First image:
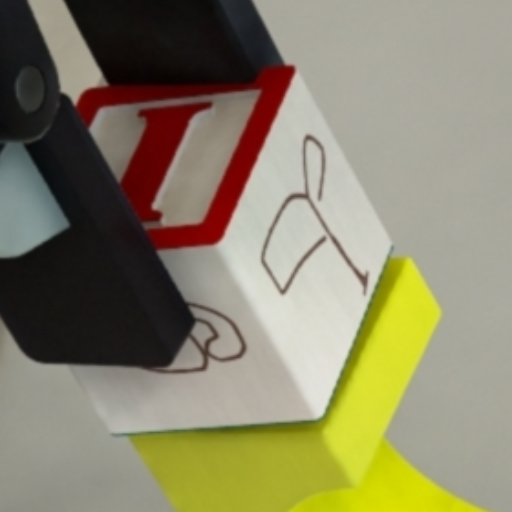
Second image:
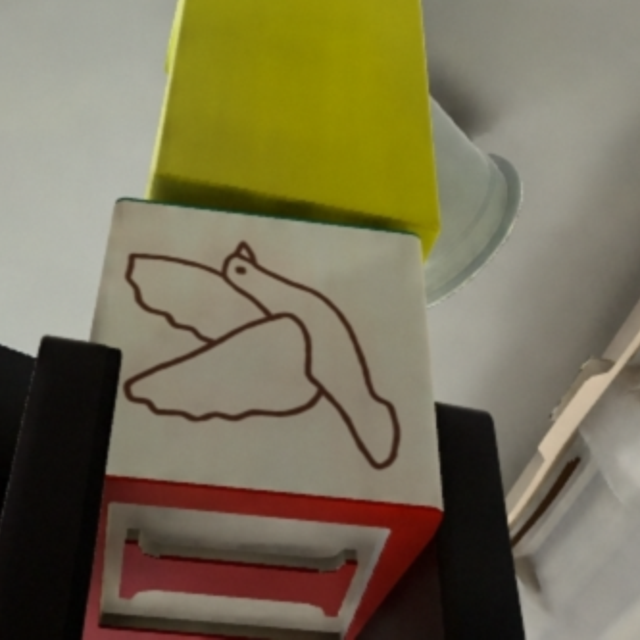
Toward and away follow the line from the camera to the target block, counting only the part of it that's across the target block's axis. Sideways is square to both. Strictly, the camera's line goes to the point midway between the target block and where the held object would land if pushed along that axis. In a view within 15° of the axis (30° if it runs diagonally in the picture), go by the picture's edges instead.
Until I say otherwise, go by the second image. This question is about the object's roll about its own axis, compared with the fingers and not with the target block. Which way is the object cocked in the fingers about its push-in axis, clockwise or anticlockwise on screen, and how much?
anticlockwise, 7°

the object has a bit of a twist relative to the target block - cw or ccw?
ccw

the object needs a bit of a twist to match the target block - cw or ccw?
cw

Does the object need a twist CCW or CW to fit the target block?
It needs a 5° twist CW.

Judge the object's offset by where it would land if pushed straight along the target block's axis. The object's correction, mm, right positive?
2 mm
